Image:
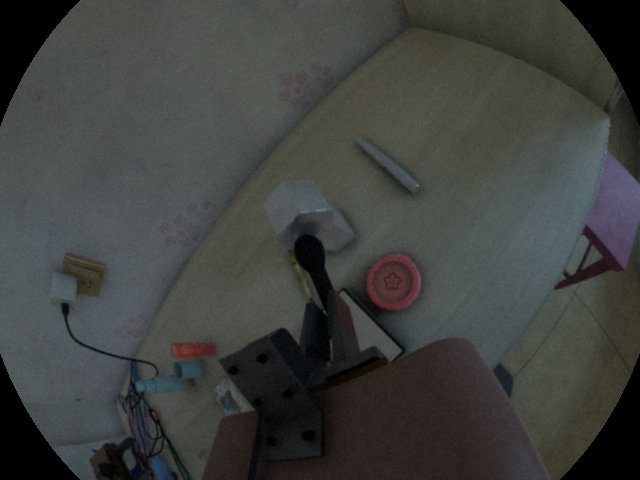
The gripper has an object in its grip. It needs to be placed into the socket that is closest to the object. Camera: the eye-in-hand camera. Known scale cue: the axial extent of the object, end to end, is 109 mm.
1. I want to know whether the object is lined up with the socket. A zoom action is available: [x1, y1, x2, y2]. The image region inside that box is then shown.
[240, 190, 370, 320]
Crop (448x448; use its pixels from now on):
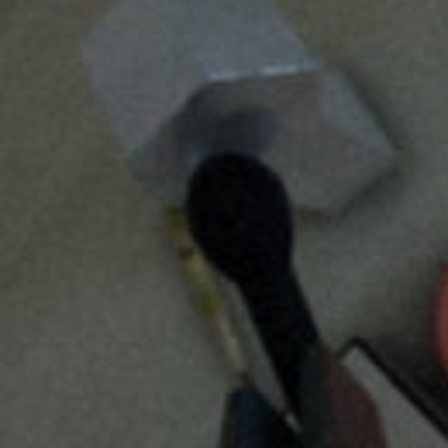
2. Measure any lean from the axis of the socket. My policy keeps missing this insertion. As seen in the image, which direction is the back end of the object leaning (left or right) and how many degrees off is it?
Left, 5 degrees
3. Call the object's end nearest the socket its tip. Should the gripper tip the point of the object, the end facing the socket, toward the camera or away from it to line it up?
Toward the camera
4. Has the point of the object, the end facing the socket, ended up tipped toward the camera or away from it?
Away from it
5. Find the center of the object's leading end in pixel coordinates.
(217, 160)
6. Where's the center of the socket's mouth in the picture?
(233, 142)
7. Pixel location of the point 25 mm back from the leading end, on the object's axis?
(248, 237)
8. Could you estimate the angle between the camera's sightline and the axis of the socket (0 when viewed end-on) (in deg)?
59
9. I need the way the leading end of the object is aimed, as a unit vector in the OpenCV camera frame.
[-0.35, -0.78, 0.52]
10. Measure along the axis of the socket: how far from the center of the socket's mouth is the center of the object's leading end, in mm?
2.7 mm
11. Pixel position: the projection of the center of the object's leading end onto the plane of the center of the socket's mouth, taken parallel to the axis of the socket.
(212, 153)
